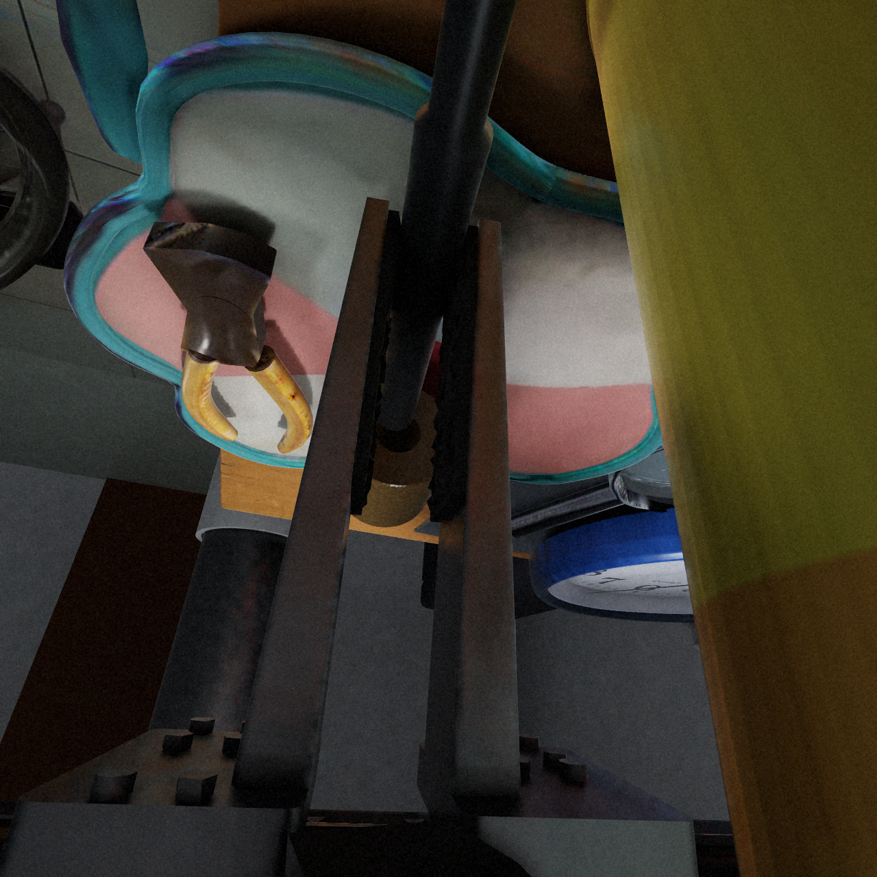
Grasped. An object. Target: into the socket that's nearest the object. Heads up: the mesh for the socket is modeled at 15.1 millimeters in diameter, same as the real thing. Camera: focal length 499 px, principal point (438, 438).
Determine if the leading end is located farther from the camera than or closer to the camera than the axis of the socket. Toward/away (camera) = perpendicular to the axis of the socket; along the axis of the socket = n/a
farther

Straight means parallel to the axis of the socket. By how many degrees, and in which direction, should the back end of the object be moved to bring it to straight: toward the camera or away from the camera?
5°, away from the camera

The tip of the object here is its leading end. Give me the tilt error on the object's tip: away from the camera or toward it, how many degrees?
Away from the camera, 5°

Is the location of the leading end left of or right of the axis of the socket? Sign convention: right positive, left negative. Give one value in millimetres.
-2

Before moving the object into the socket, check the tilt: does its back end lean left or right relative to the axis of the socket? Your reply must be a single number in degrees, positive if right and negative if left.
-1

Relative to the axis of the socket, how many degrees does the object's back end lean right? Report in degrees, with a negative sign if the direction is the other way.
-1

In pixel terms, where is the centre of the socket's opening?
(398, 432)

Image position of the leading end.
(395, 414)

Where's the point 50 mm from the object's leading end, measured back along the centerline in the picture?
(414, 323)

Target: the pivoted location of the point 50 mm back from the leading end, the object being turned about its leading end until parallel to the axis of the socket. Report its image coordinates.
(422, 309)

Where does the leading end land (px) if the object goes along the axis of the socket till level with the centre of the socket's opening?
(392, 426)
